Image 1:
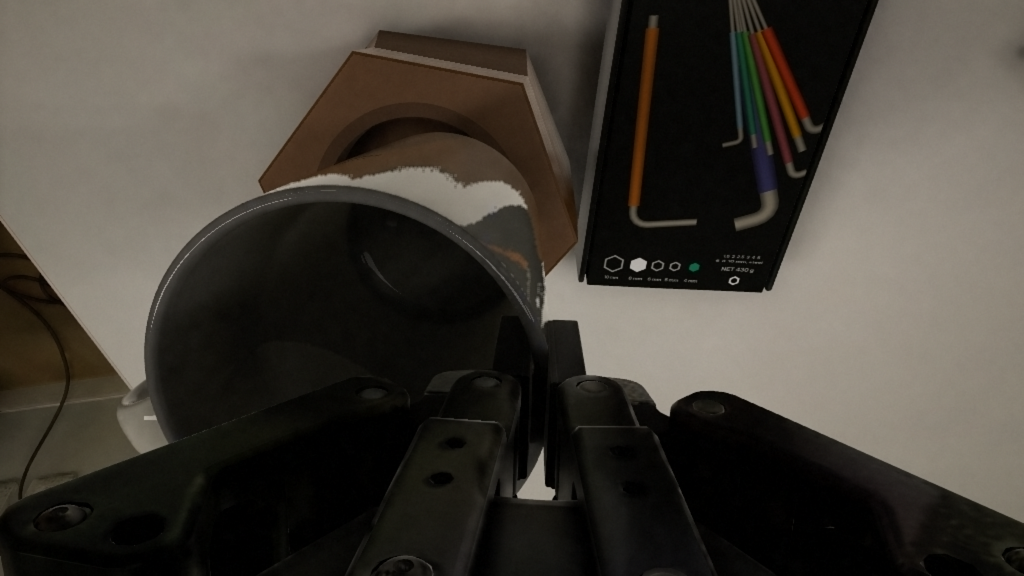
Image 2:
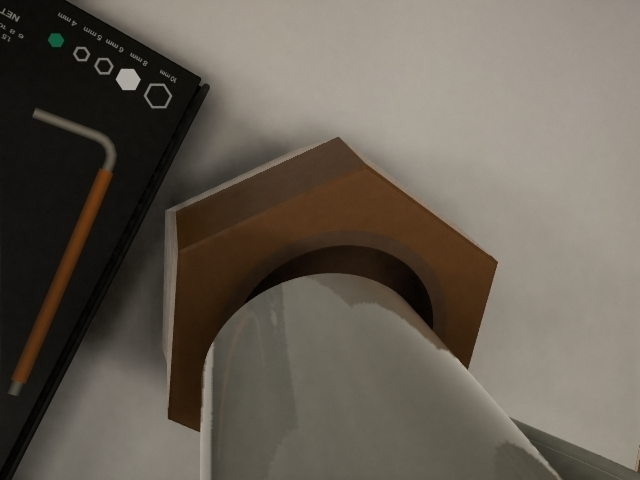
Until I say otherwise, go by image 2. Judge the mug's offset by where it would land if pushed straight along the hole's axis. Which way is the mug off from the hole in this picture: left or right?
left
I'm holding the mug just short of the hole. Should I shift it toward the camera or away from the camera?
I should shift it away from the camera.
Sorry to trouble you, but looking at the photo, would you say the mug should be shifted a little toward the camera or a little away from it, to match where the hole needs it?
away
